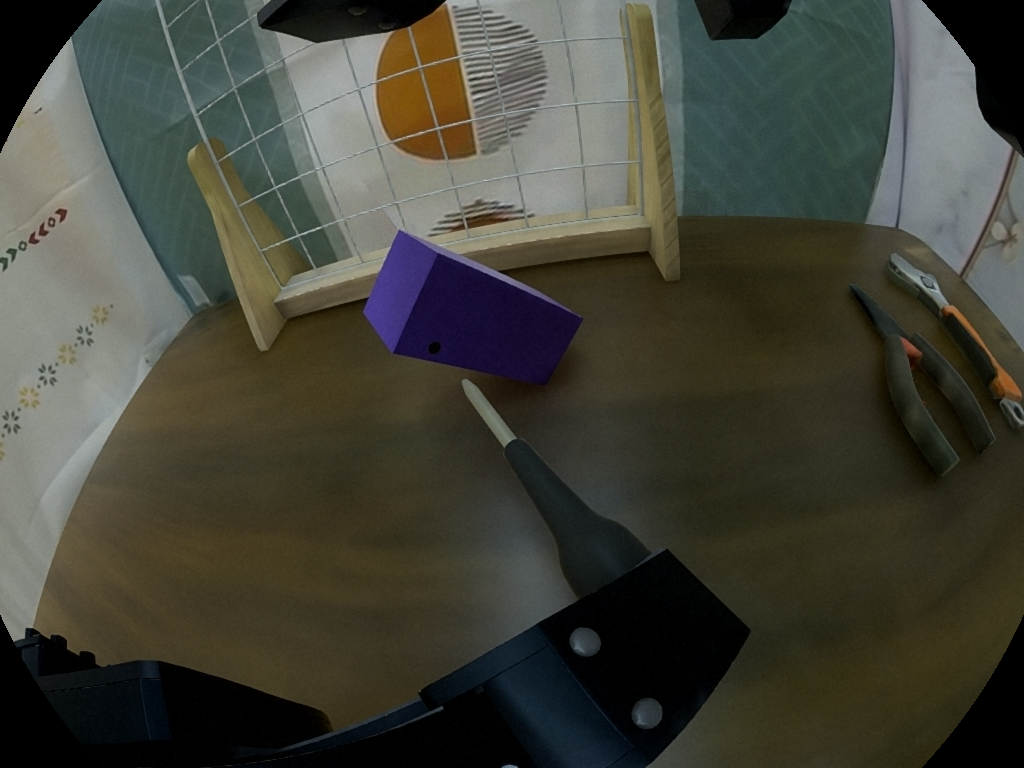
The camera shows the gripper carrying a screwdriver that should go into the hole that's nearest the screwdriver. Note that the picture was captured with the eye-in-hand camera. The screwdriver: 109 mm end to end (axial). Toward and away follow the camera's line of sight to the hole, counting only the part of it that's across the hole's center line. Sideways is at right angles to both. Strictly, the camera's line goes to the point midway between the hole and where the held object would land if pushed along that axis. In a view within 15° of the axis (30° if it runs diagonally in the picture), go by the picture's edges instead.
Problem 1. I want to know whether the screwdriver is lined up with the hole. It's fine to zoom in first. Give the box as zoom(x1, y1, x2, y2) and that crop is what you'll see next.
zoom(390, 310, 530, 450)
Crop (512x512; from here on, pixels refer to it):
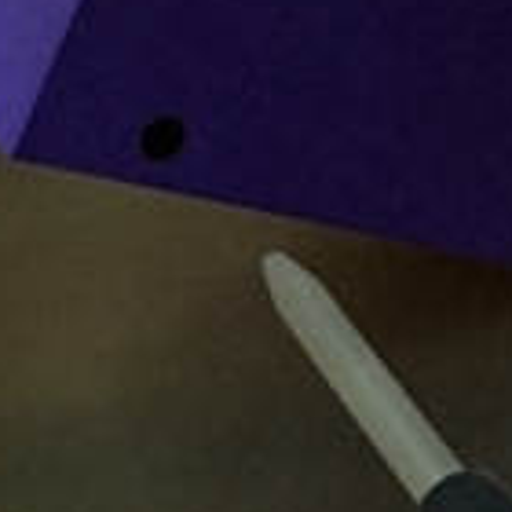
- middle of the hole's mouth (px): (163, 139)
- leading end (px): (273, 262)
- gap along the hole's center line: 28 mm
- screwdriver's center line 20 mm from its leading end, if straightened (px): (384, 380)
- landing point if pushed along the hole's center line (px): (150, 129)

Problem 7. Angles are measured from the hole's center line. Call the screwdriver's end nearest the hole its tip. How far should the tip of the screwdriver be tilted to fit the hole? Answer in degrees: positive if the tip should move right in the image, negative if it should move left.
-4°

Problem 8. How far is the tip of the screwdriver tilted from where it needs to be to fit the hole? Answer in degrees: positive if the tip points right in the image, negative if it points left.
+4°

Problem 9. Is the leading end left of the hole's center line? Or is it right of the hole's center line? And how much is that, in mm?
0 mm

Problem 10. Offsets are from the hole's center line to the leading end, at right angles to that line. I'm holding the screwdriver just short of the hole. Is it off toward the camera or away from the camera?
It's off toward the camera.
